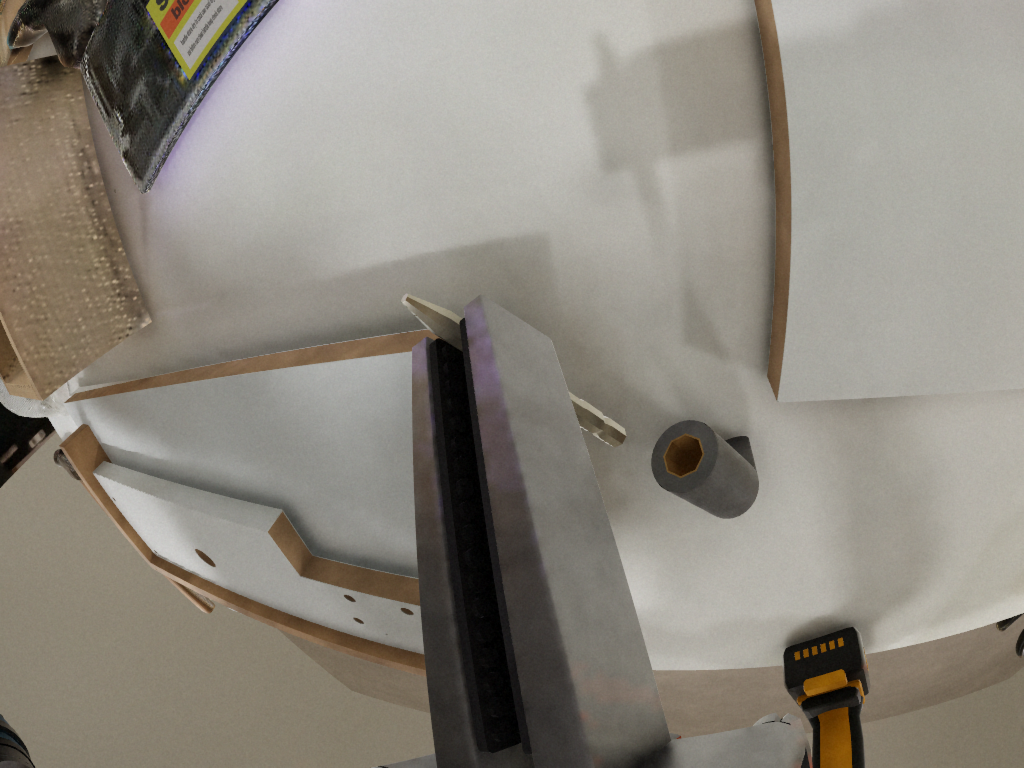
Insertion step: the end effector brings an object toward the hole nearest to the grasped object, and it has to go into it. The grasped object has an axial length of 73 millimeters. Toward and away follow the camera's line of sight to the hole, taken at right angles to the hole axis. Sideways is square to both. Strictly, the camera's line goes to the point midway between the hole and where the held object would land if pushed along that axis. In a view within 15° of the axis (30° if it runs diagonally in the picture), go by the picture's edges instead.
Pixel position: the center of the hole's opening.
(683, 455)

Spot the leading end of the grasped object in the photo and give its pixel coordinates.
(616, 436)

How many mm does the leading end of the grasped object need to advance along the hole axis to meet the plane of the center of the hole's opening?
14.3 mm

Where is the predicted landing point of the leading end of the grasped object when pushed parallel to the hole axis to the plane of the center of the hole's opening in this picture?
(642, 452)

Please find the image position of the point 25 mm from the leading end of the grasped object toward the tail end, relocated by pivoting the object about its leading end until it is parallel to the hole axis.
(559, 401)

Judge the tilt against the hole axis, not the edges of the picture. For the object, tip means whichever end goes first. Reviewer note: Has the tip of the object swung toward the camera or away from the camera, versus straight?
The tip has swung 4° away from the camera.

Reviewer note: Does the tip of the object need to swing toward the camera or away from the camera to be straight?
The tip needs to swing 4° toward the camera.

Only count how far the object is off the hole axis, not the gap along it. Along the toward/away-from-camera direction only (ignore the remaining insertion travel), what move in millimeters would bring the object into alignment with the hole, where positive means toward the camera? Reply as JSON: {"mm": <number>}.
{"mm": 13.0}

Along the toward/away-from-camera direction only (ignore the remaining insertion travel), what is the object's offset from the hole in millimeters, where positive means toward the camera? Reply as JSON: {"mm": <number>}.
{"mm": -13.0}
